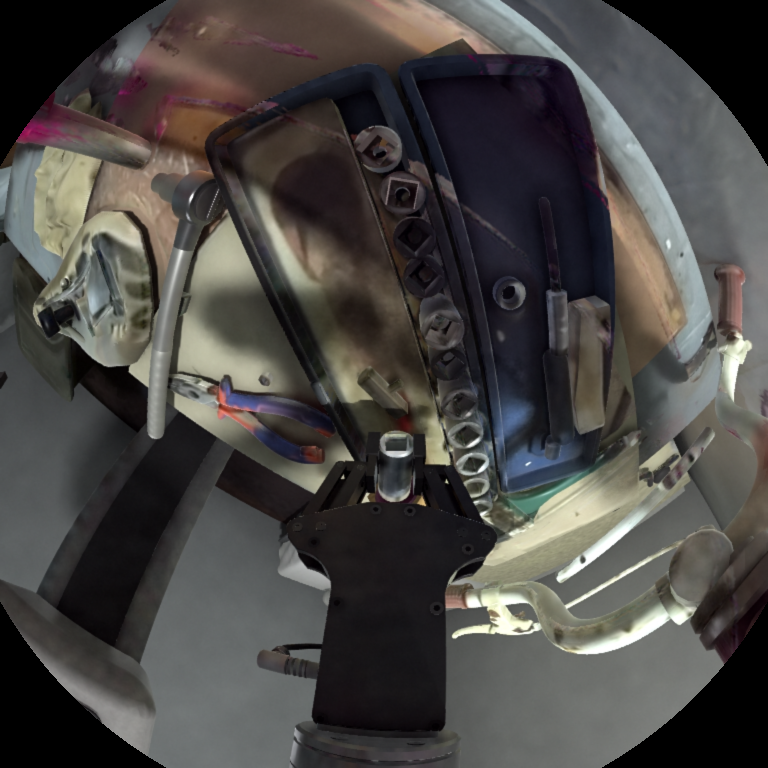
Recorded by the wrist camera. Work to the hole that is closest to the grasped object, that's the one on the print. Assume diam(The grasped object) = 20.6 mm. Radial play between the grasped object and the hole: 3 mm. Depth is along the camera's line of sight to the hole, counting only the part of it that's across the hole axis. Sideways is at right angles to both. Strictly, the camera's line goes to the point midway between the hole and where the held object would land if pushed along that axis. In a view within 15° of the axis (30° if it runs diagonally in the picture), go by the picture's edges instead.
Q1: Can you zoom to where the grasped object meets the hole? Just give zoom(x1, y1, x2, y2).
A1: zoom(340, 410, 470, 540)
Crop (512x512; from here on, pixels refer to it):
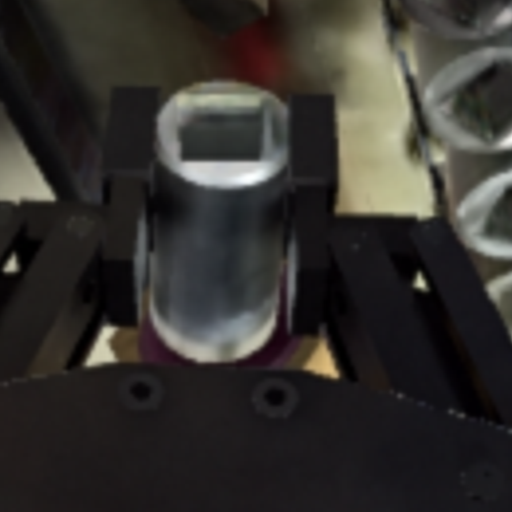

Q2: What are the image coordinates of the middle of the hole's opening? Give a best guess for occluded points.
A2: (222, 324)

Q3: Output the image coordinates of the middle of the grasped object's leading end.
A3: (213, 313)

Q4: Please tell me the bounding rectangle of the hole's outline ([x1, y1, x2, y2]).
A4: [149, 262, 298, 391]

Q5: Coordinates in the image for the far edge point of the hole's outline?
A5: (192, 276)

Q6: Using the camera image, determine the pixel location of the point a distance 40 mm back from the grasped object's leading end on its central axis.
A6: (223, 152)

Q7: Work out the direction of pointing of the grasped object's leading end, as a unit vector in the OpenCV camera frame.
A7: [-0.01, 0.82, 0.57]

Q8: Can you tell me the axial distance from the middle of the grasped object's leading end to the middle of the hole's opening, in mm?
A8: 3.9 mm

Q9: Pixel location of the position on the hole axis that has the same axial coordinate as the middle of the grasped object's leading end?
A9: (214, 312)

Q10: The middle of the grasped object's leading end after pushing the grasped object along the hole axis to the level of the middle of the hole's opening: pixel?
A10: (221, 326)

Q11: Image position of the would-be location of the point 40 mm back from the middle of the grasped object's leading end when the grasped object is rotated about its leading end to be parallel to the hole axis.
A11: (117, 157)

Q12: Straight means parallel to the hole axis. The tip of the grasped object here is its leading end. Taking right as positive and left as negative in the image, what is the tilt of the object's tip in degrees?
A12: -19°

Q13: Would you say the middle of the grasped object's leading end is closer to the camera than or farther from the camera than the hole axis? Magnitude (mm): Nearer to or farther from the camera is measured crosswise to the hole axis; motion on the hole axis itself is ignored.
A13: closer, 0.2 mm

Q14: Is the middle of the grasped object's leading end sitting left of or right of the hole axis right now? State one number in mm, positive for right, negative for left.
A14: -0.3

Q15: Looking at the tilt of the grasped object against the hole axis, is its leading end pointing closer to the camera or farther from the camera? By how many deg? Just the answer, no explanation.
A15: farther, 12°

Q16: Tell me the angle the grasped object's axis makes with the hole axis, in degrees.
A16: 22°
